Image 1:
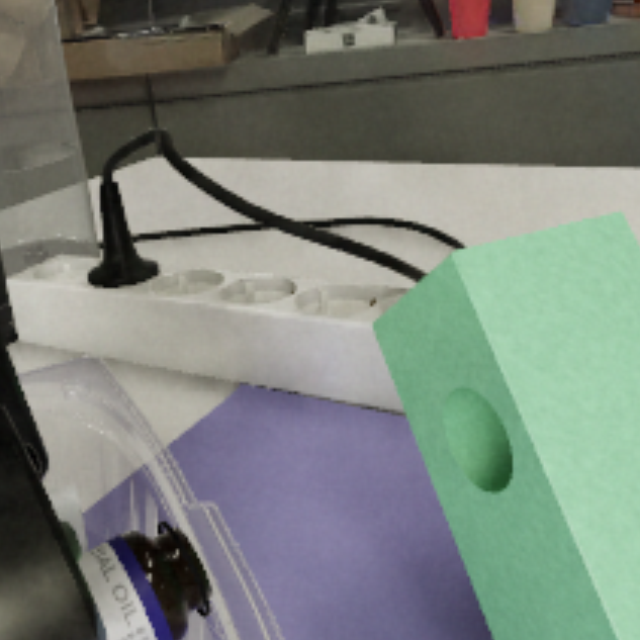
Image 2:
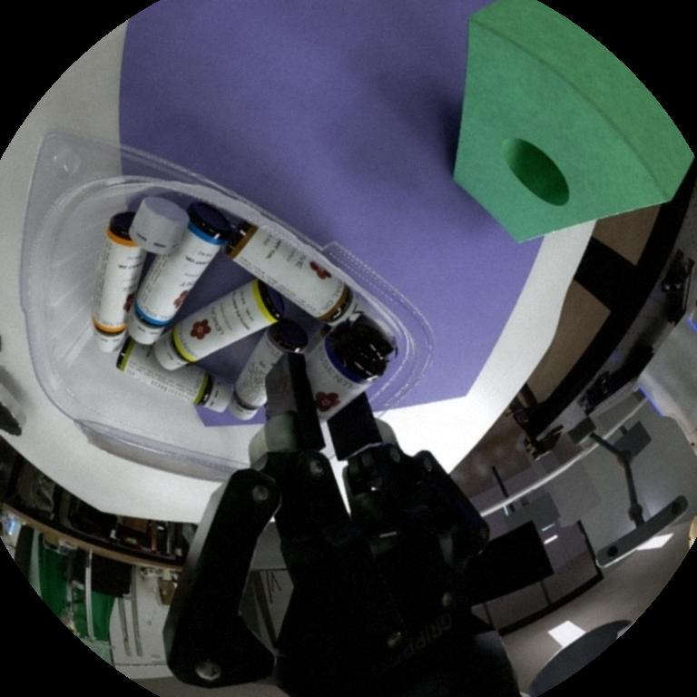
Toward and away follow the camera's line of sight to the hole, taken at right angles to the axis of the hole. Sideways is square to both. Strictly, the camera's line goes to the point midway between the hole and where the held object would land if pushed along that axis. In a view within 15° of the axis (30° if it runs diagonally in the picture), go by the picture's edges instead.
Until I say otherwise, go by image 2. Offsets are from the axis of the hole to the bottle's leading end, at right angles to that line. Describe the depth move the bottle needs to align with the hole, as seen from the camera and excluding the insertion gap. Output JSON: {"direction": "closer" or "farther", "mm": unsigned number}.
{"direction": "closer", "mm": 5.8}
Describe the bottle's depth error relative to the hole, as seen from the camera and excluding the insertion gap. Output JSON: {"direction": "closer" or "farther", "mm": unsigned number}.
{"direction": "farther", "mm": 5.8}
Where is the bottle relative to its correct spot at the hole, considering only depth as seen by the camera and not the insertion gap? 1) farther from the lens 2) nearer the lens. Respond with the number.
1
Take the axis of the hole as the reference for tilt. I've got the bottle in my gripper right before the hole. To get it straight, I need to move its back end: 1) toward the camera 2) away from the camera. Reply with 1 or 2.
1
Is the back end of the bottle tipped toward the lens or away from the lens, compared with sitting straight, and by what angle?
Away from the lens, 11°
